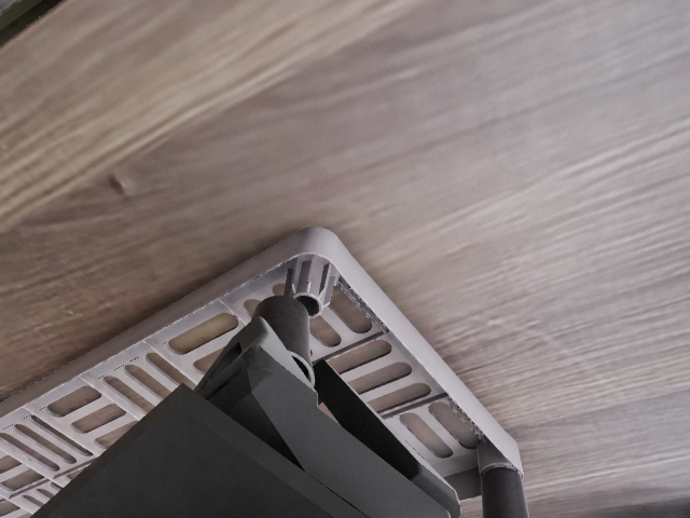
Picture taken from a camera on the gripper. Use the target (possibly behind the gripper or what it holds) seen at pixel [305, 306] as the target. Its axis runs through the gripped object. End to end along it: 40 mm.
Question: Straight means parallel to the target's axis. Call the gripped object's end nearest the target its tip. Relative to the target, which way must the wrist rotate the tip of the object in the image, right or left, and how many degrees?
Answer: Right, 5 degrees
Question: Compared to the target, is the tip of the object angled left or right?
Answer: Left.
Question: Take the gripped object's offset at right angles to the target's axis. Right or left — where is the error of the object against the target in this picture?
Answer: Left
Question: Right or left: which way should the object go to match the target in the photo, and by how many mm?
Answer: Right, 8 mm
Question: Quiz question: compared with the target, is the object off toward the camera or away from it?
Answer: Away from it
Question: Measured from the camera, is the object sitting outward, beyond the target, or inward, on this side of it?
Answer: Outward
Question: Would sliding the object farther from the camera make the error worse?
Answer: Yes
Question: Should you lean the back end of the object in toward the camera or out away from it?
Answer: away
